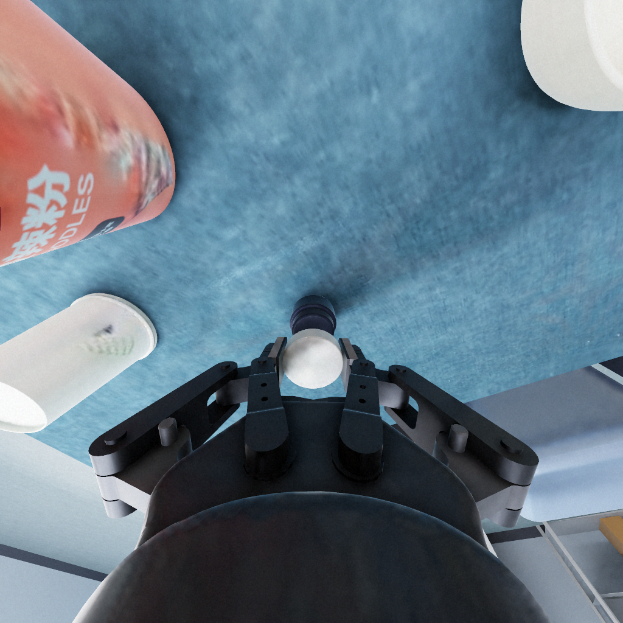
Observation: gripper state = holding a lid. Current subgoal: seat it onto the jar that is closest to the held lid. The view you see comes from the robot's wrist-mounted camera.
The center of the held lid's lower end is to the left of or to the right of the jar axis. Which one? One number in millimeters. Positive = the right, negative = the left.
-0.2
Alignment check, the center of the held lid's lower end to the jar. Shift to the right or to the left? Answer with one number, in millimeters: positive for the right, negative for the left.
0.2
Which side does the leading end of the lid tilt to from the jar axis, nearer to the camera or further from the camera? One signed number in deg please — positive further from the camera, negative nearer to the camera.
7.7
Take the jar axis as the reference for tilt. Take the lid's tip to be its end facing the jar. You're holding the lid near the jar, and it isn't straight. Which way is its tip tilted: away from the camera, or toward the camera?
away
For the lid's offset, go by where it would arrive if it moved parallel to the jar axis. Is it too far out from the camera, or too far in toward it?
Too far out from the camera, 2.0 mm.
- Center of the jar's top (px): (313, 333)
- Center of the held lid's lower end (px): (312, 353)
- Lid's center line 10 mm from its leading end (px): (312, 362)
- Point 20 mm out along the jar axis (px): (313, 348)
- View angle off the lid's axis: 32.0°
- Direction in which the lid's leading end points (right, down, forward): [0.01, -0.35, 0.94]
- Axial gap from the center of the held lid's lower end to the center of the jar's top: 23.3 mm
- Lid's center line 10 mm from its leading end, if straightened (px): (312, 363)
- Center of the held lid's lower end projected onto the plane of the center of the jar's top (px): (312, 335)
